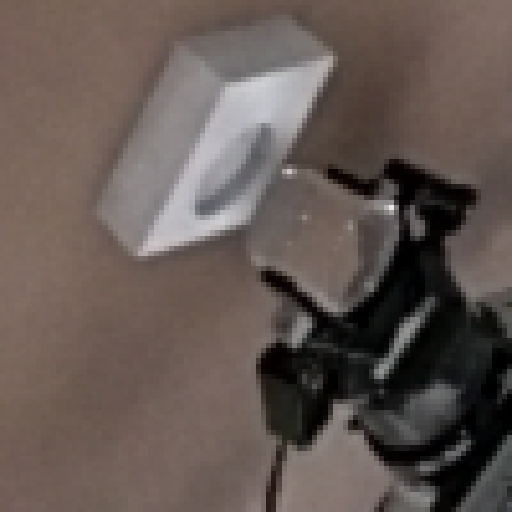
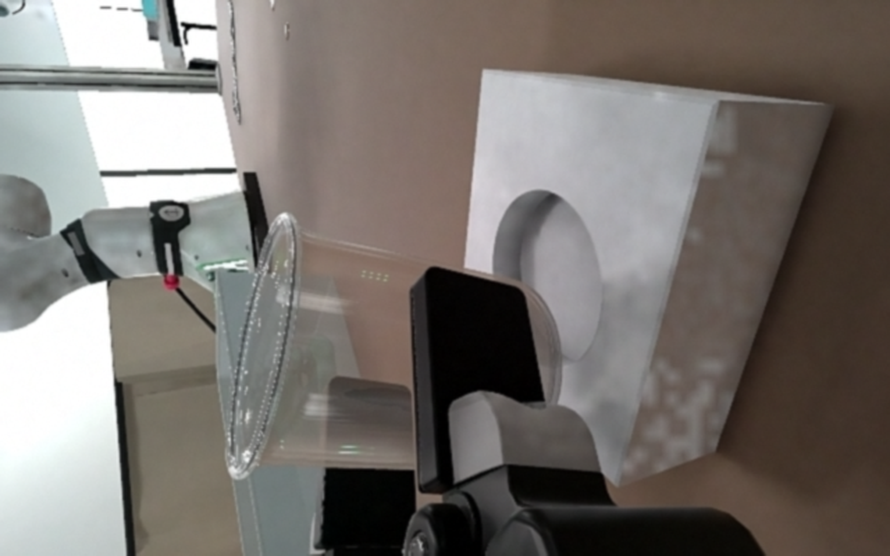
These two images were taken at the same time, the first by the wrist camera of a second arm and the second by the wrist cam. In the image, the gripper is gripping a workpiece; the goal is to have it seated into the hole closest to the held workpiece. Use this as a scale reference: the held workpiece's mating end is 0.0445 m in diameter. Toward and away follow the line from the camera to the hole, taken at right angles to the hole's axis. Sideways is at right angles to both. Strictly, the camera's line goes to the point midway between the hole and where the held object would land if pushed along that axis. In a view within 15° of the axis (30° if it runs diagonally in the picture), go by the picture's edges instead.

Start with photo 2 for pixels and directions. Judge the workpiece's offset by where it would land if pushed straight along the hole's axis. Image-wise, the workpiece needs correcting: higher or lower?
Higher
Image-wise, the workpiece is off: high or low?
Low
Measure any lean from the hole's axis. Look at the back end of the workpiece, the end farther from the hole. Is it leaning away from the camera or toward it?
Toward it
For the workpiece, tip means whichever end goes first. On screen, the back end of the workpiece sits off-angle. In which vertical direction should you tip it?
Down
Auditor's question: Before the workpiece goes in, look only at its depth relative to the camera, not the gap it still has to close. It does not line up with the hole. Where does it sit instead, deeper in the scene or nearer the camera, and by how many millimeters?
Nearer the camera, 10.1 mm
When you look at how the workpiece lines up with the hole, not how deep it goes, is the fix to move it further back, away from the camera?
Yes
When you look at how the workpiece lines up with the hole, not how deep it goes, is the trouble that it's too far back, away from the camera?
No
